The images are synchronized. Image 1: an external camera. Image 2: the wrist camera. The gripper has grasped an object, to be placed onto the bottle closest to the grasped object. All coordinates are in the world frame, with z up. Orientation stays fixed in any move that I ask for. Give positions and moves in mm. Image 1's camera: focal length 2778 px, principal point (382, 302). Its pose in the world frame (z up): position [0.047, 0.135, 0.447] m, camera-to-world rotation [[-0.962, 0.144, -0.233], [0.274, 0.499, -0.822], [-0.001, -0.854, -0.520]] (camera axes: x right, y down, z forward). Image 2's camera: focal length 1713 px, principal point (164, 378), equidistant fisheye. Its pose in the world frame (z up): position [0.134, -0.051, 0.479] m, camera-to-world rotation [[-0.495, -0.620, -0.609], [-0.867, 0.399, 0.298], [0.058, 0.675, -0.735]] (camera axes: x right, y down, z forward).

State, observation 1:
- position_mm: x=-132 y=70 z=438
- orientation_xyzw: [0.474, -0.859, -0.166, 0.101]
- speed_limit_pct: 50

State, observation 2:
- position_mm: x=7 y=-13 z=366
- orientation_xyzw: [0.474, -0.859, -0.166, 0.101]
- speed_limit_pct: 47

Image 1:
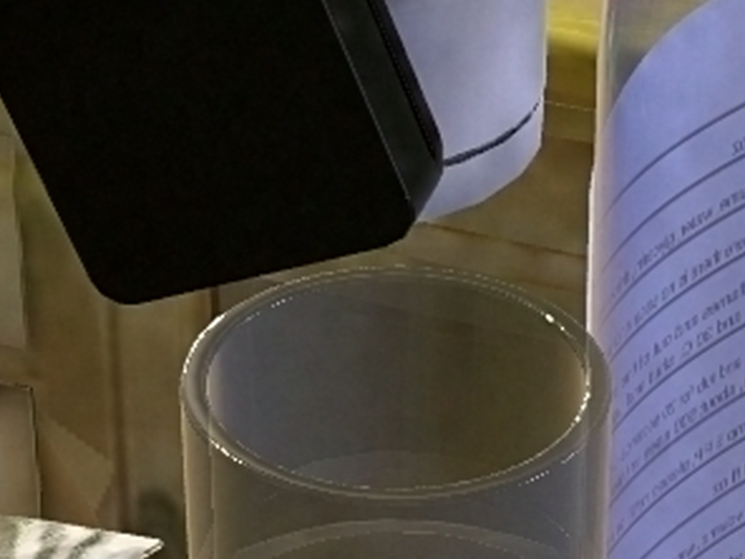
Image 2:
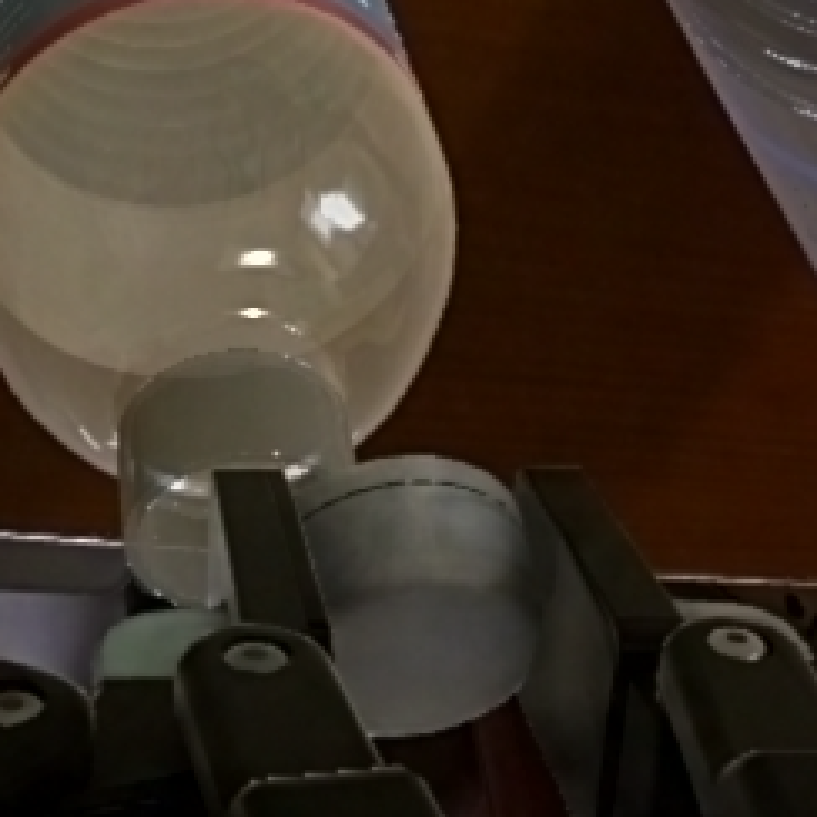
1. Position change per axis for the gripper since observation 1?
x=139 y=-83 z=-72

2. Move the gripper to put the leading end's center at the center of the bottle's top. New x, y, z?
x=7 y=3 z=358

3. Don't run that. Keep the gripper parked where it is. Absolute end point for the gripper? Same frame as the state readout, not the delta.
x=7 y=-13 z=366
